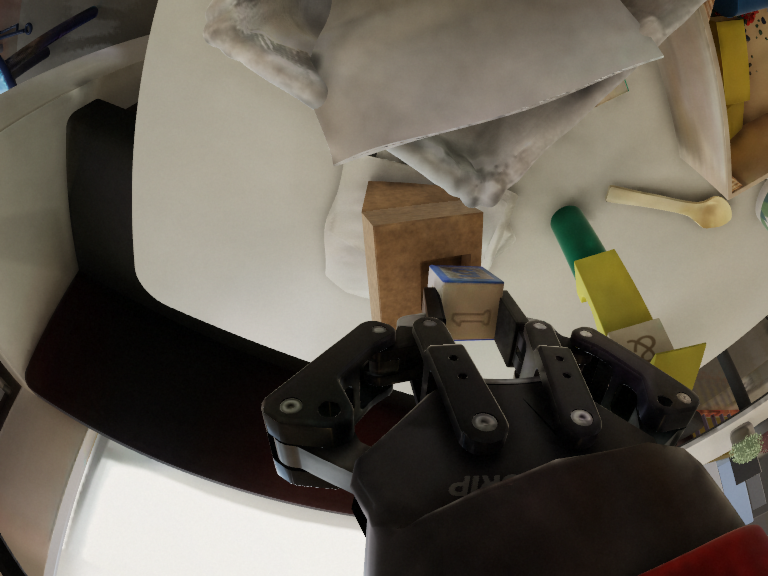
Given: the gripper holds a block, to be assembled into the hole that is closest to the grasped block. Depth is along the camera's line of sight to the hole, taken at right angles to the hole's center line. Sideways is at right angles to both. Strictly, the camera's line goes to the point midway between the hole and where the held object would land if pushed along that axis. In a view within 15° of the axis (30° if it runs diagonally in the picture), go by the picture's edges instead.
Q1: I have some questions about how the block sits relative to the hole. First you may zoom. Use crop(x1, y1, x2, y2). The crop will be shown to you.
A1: crop(390, 230, 510, 350)
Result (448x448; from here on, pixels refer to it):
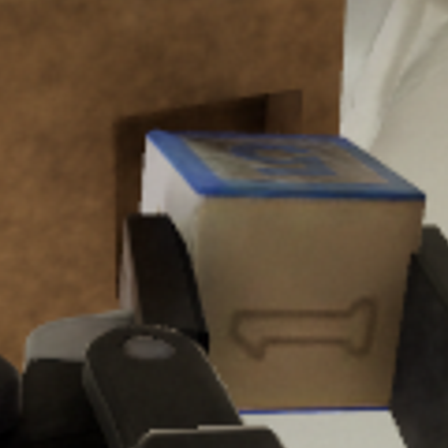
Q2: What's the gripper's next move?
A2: Tilt the block's tail end 13.8 degrees farther from the camera, pivoting on its leading end. Turn it 8.1 degrees counterclockwise, as seen from its tail end. Move the block 1 mm right and 2 mm farther from the camera. Then push it straight in.
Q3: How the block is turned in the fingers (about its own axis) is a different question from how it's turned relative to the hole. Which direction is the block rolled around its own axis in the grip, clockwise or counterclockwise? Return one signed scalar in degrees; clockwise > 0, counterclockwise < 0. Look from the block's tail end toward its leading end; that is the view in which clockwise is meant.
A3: +0.8
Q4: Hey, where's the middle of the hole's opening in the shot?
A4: x=209, y=195
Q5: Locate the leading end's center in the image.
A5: x=238, y=232
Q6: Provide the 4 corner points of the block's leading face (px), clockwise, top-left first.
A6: x=145, y=128, x=346, y=135, x=321, y=327, x=129, y=328
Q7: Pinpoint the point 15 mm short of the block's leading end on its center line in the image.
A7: x=268, y=266
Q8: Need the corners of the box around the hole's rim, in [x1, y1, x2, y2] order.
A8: [113, 87, 302, 301]
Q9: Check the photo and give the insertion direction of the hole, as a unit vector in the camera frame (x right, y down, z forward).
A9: [-0.26, -0.44, 0.86]
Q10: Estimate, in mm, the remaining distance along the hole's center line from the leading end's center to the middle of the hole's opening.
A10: 15 mm
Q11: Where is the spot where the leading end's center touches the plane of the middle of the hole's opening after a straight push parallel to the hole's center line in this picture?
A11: x=197, y=189
